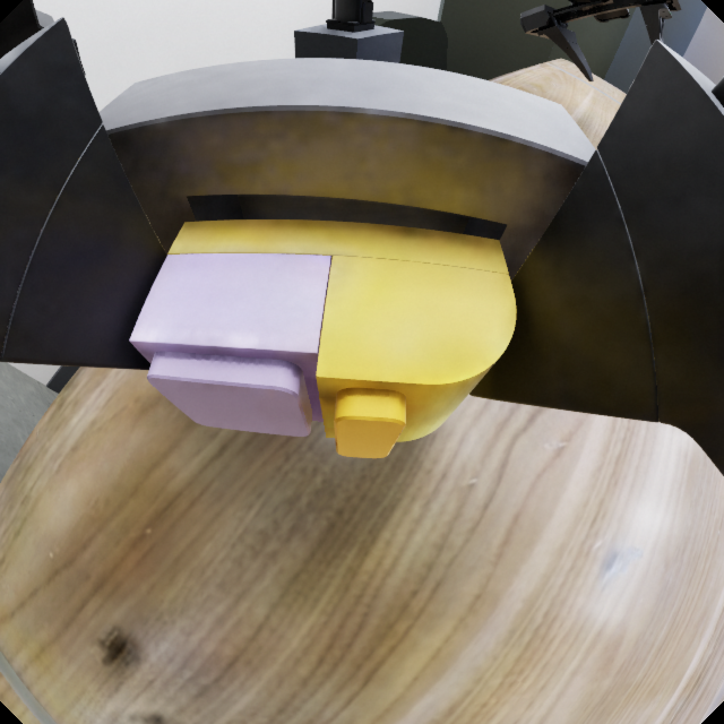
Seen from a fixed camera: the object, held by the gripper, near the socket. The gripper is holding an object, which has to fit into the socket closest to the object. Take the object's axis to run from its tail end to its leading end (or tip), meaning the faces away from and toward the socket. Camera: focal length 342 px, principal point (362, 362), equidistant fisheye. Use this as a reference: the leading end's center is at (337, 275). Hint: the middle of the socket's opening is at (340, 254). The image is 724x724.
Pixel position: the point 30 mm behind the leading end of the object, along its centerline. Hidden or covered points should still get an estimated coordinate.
(322, 402)

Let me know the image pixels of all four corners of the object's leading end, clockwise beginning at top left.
(185, 221), (499, 239), (456, 326), (223, 310)

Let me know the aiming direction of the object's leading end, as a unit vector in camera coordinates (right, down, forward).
[0.05, -0.88, 0.46]

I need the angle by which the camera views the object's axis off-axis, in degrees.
48°

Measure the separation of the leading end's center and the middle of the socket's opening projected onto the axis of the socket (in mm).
4 mm

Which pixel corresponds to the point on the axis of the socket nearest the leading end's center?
(338, 267)

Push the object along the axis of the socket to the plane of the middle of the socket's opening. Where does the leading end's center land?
(339, 263)

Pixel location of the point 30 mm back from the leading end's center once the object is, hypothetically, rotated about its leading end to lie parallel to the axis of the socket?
(317, 405)

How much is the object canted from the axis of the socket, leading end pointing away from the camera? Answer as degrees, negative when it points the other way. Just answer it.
4

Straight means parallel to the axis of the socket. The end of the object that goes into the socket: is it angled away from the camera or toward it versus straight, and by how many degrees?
Away from the camera, 4°

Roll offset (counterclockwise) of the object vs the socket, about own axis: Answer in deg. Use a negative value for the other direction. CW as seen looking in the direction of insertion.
0

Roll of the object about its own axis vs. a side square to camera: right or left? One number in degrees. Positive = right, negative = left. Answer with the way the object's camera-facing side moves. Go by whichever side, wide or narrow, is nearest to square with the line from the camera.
-5

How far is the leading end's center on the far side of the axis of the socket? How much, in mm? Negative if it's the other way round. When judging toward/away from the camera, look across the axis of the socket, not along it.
3

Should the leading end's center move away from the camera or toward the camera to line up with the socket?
Toward

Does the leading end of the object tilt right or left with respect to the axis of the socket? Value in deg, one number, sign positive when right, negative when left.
-2

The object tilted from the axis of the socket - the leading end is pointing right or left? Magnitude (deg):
Left, 2°
